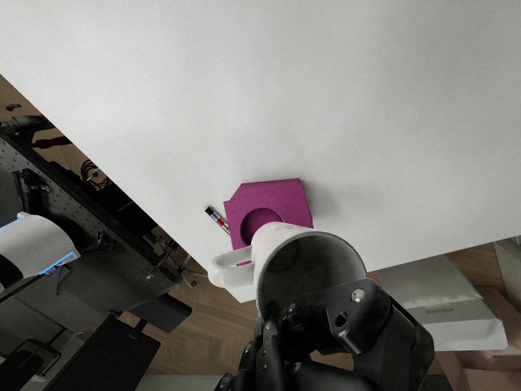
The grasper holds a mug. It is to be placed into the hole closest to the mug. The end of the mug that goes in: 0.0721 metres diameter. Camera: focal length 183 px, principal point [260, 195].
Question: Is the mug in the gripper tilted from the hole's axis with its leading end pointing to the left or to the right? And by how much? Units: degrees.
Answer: Left, 9 degrees
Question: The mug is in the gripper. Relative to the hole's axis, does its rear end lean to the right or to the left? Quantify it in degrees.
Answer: Right, 9 degrees
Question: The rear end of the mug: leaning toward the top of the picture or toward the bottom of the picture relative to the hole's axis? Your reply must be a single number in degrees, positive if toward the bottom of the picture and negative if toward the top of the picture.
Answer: 3
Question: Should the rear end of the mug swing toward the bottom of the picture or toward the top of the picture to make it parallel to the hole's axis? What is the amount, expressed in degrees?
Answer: Up, 3 degrees
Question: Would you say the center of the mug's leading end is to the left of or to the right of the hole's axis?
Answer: Right
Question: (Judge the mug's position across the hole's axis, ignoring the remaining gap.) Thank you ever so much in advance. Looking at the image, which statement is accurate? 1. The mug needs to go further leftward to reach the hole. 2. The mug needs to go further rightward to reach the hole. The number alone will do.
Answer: 1
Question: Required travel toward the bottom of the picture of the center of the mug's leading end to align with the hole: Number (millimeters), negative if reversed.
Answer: -18.9
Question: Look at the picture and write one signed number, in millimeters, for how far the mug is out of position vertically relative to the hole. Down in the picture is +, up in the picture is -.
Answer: +18.9 mm
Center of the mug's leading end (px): [275, 246]
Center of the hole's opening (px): [262, 230]
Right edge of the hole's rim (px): [286, 230]
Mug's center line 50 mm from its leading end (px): [285, 257]
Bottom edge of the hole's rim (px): [262, 254]
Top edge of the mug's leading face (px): [275, 221]
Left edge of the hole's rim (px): [239, 230]
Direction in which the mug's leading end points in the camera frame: [-0.14, 0.03, 0.99]
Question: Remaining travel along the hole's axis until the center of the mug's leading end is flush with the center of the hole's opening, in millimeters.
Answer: Unclear when looking along the axis: roughly 18 to 49 mm. A look from the side would settle it.
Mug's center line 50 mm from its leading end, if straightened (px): [278, 255]
